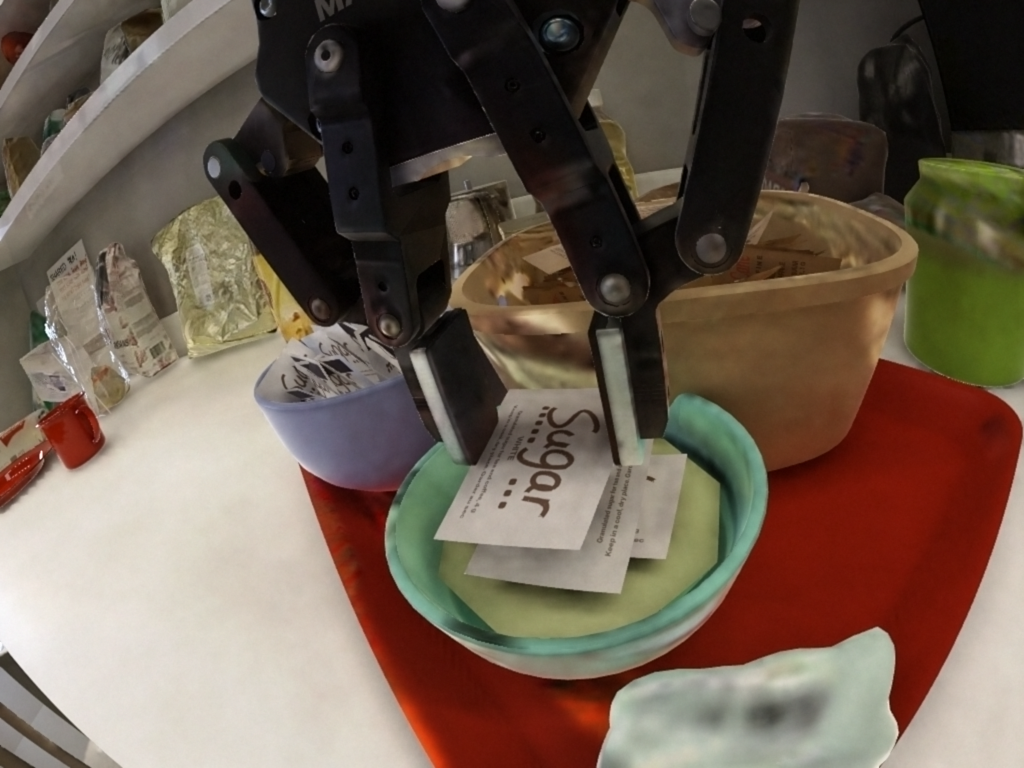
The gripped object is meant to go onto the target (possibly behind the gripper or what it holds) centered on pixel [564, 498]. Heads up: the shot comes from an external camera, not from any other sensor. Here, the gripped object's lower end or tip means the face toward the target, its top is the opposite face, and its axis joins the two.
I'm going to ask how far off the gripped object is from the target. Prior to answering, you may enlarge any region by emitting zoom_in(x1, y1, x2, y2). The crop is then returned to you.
zoom_in(400, 280, 750, 630)
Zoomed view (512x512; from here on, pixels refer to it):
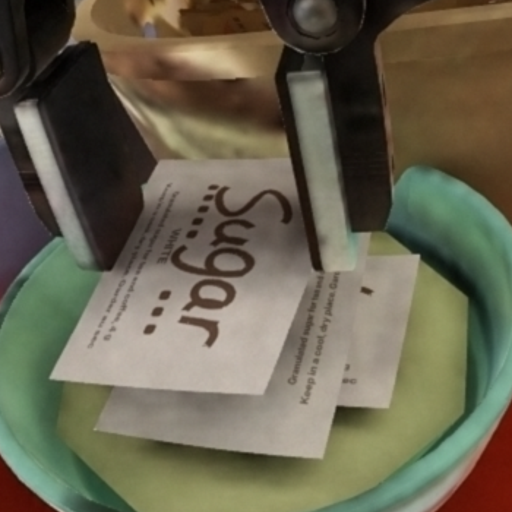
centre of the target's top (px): (240, 319)
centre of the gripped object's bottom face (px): (212, 254)
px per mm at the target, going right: 5.2
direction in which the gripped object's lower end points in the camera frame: [0.24, 0.87, 0.43]
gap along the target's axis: 17.8 mm
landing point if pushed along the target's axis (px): (232, 327)
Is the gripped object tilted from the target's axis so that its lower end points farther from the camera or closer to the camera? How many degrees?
0°
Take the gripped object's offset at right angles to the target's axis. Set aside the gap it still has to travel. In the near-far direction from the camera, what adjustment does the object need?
Move it farther from the camera.
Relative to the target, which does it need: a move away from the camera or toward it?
away
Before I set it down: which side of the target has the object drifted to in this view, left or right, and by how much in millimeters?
Left, 1.9 millimeters
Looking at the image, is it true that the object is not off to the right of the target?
Yes
